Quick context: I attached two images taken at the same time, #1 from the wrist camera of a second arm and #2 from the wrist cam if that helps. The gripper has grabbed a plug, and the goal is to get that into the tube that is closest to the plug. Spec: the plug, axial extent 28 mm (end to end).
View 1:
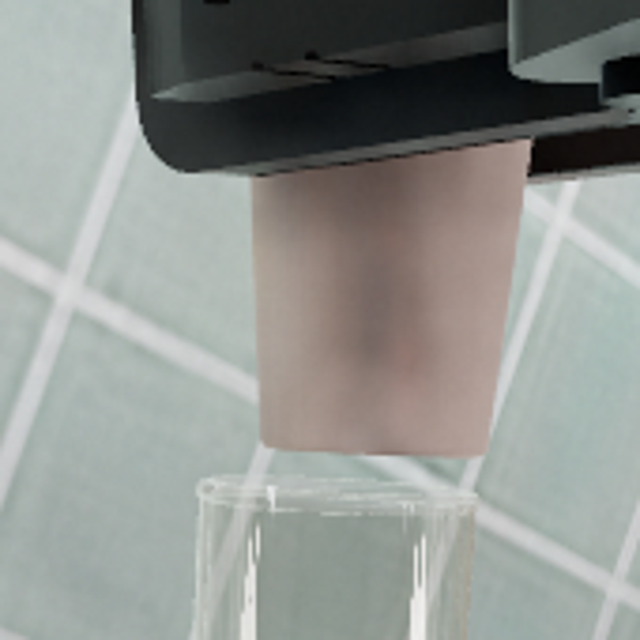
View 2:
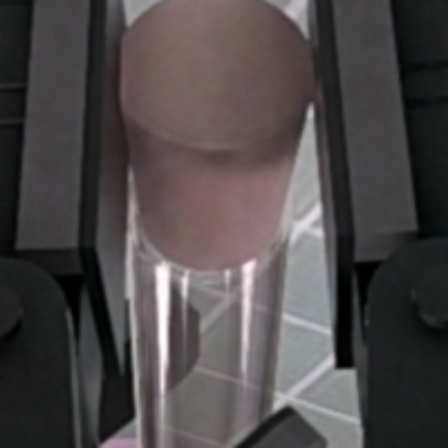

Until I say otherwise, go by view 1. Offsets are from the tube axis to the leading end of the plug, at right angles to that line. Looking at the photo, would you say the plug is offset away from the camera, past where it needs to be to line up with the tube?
No
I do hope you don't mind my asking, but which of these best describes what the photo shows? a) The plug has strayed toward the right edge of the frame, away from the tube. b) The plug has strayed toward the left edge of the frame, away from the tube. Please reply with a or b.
a
